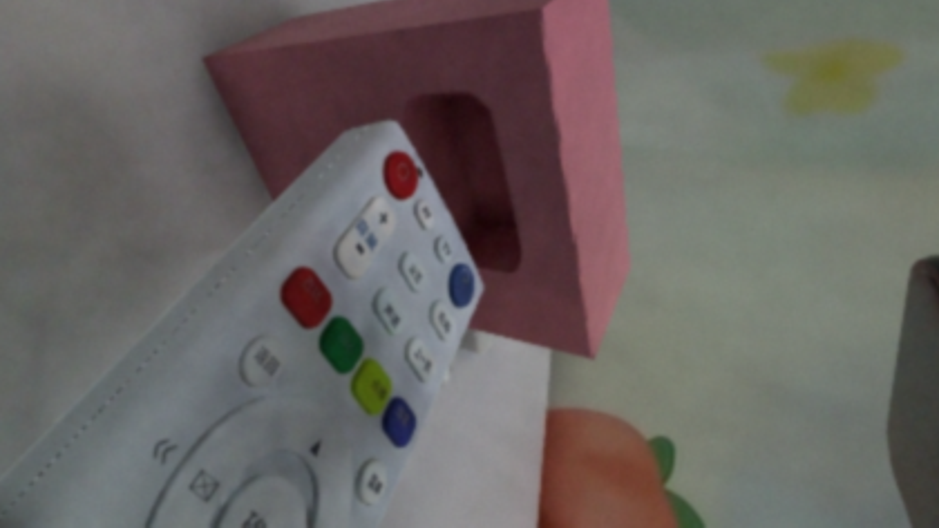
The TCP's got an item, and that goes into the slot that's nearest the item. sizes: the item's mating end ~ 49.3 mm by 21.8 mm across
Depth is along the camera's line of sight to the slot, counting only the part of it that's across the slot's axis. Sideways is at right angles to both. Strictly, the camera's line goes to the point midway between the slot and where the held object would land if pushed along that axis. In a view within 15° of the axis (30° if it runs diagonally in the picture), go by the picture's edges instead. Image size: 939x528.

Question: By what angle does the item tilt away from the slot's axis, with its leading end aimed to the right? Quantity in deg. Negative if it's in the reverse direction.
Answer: -7.4
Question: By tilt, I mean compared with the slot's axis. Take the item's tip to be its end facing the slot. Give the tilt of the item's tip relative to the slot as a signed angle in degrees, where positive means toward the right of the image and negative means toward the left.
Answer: -7.4°
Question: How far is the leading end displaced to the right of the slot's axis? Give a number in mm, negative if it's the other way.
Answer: -5
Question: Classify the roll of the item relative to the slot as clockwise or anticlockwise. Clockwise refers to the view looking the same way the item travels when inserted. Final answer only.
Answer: Anticlockwise
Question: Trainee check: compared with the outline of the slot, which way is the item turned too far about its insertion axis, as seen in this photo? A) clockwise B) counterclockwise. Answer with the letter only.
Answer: B
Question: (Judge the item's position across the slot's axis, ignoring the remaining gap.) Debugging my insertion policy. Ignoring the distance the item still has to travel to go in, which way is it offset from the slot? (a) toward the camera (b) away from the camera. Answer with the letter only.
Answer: a
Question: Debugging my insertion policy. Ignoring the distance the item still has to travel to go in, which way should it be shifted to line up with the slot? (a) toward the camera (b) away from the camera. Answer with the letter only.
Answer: b
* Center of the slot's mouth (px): (464, 190)
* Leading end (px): (420, 209)
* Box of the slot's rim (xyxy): [404, 92, 521, 272]
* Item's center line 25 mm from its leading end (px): (368, 288)
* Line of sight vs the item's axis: 48.7 degrees
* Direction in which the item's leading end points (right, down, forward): [0.39, -0.62, 0.68]
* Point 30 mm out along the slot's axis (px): (400, 264)
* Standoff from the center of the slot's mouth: 16 mm
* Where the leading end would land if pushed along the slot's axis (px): (453, 174)
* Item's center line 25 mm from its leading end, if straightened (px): (355, 279)
